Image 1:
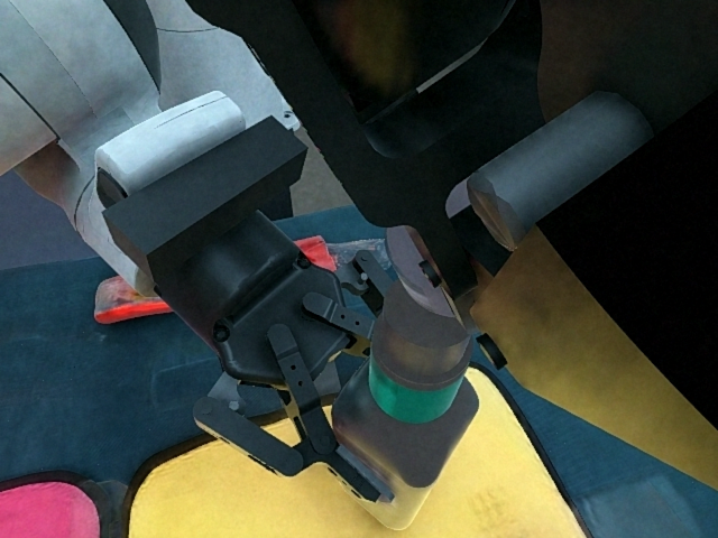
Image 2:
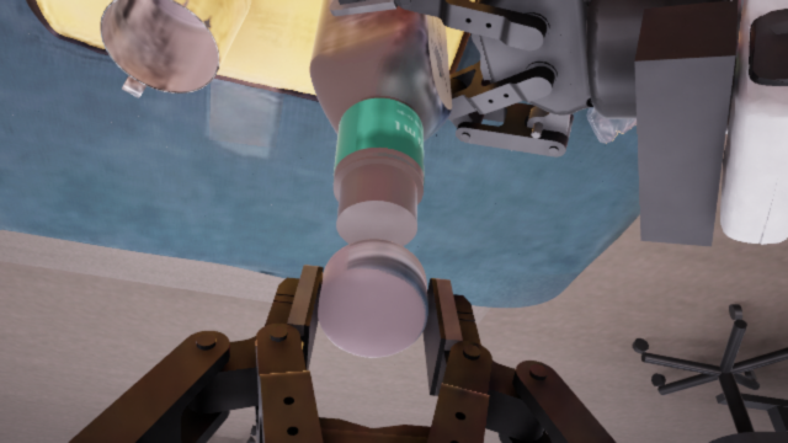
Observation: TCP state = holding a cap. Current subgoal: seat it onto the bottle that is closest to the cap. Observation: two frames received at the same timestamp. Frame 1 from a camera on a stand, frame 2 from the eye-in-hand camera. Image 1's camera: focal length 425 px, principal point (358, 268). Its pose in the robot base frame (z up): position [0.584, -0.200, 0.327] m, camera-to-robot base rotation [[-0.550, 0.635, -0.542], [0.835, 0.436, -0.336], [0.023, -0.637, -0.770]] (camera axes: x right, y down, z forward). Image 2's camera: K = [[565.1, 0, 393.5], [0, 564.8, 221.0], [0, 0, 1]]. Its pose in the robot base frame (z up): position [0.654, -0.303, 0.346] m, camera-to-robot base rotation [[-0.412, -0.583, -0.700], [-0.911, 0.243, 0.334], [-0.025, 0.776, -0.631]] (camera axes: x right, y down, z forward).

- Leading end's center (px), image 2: (374, 284)
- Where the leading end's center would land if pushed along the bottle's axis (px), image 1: (449, 296)
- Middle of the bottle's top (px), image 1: (430, 306)
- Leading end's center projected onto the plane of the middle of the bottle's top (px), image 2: (376, 240)
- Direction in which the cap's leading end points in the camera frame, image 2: [0.00, -0.45, 0.89]
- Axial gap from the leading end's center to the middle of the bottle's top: 21 mm
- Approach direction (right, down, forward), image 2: [0.02, -0.78, 0.63]
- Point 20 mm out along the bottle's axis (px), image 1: (440, 268)
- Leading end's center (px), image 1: (461, 257)
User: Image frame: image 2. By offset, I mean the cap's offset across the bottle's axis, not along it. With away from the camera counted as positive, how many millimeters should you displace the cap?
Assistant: -8 mm
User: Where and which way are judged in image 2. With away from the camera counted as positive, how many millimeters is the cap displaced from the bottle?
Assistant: 8 mm
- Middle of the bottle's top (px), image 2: (377, 227)
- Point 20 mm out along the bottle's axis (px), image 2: (374, 270)
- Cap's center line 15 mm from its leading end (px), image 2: (373, 307)
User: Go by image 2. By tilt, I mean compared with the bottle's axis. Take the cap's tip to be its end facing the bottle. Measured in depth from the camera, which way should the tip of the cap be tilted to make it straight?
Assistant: Toward the camera
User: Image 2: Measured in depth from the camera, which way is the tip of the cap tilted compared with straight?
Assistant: Away from the camera
